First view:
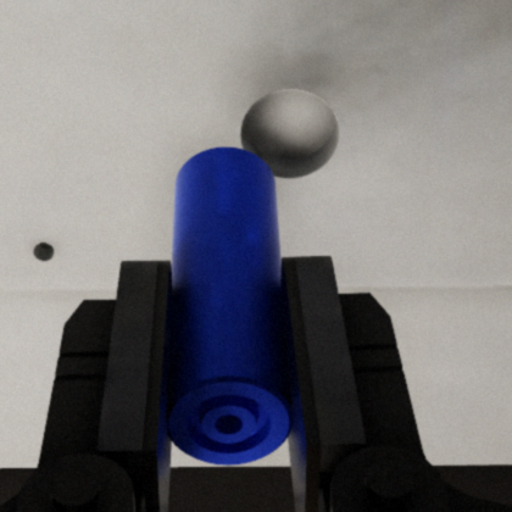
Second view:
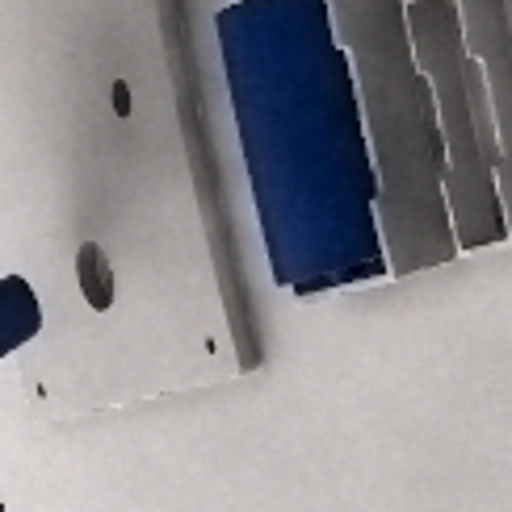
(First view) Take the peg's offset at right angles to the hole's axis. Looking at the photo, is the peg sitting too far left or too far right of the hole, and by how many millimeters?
Too far left, 11 mm

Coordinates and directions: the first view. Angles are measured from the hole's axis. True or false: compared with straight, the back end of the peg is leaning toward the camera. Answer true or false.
false

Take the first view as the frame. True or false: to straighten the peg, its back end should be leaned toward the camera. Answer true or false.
true

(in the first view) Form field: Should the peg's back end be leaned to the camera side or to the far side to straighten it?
The back end should be leaned 9° to the camera side.
